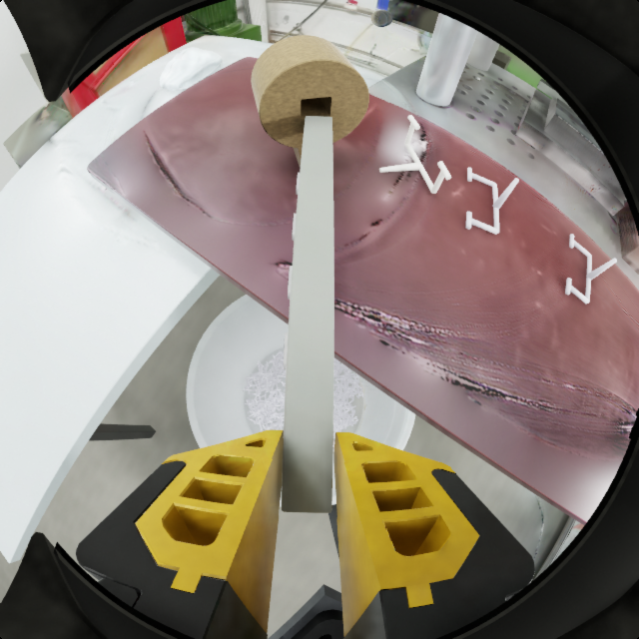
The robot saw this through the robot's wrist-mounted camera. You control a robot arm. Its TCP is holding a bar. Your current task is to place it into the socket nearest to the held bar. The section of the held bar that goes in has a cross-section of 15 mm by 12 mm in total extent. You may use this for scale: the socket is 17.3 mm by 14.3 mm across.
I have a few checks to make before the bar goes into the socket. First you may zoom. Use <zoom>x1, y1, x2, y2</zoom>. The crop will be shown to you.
<zoom>270, 60, 380, 170</zoom>
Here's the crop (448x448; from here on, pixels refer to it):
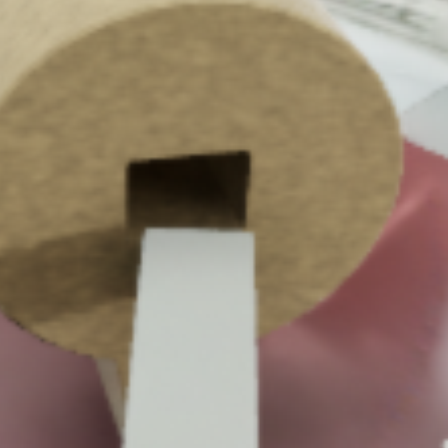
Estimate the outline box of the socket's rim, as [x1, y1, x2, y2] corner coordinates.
[126, 150, 251, 244]
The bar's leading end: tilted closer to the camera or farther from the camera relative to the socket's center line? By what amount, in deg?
Farther, 9 degrees
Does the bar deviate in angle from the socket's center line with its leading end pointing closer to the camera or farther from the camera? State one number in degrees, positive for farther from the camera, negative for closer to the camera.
9
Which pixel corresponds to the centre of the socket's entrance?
x=187, y=196
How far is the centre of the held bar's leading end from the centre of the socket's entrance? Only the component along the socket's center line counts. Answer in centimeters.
0.5 cm
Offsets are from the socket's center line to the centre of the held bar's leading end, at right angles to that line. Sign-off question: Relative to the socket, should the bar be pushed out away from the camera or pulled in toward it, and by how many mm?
In toward the camera, 8 mm
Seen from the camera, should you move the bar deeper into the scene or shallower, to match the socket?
Shallower
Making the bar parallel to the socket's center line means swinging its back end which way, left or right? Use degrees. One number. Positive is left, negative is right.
-13
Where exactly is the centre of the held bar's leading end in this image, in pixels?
x=197, y=262
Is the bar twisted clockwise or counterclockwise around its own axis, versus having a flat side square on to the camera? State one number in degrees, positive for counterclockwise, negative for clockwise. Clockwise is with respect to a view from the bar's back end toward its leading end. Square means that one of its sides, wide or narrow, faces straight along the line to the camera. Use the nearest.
0
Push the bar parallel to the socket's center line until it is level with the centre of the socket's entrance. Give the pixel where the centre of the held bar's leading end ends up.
x=188, y=243
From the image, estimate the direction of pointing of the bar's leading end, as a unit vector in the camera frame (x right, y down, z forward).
[0.02, -0.93, 0.37]
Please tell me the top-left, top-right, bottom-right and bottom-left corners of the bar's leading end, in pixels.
x=144, y=226, x=254, y=230, x=248, y=298, x=143, y=294
